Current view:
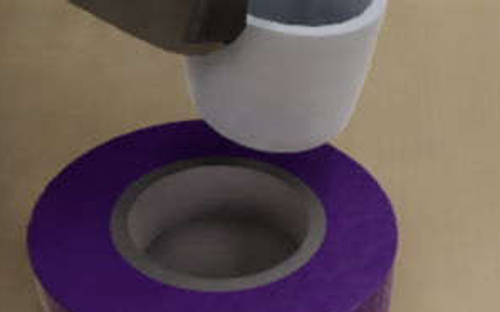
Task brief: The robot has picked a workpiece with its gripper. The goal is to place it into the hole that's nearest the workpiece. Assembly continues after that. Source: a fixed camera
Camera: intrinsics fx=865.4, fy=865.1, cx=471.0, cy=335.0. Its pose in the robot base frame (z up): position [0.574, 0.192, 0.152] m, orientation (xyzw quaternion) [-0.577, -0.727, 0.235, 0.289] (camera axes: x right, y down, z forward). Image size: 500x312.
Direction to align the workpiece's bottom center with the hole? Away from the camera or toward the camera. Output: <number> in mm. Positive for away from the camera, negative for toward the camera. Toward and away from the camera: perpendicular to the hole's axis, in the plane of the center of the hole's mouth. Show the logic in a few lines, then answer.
Bottom at (271, 104), hole at (221, 218)
Gap along the axis ≈ 15.5 mm
Pushed straight in, it lands at (272, 182)
Its miss has a component of 36.2 px away from the camera
Scale that way ≈ 3.78 px/mm
Offset = 36.2 / 3.78 = 9.6 mm
Answer: -9.6
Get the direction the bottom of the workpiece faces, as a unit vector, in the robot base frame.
[-0.04, -0.12, -0.99]
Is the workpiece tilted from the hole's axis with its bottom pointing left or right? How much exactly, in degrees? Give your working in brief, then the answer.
Bottom at (271, 104)
10 mm back along its center line: (276, 50)
If it were straight, that would be at (270, 46)
The difference has a component of 6.7 px right
At about 6.77 px/mm, that's 6.7 / 6.77 = 1.0 mm
Its back end leans asin(1.0 / 10) = 6° that way, so its bottom points left
Answer: 6° left
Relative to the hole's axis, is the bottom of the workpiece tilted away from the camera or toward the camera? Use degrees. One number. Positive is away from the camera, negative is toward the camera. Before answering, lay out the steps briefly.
If it were straight, the workpiece would be seen about 57° from end-on
It's seen about 53° from end-on
Its back end leans 57 - 53 = 4° toward the camera, so its bottom points away from the camera
Answer: 4
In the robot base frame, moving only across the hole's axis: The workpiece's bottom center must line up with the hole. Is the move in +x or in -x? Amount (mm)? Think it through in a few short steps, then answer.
Move right ≈ -8.7 mm, along [-0.36, 0.93, 0.00]
Move away from the camera ≈ -9.6 mm, along [-0.93, -0.36, 0.00]
x: -8.7 × -0.36 + -9.6 × -0.93 = 12.1 mm
Answer: 12.1 mm +x
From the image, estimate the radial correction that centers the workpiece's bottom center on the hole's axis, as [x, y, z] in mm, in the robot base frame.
[12.1, -4.6, 0.0]
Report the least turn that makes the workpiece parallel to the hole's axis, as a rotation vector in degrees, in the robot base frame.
[7, -2, 0]
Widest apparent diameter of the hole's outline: 181 px
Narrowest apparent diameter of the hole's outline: 113 px
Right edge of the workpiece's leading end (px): (348, 111)
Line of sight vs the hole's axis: 50°
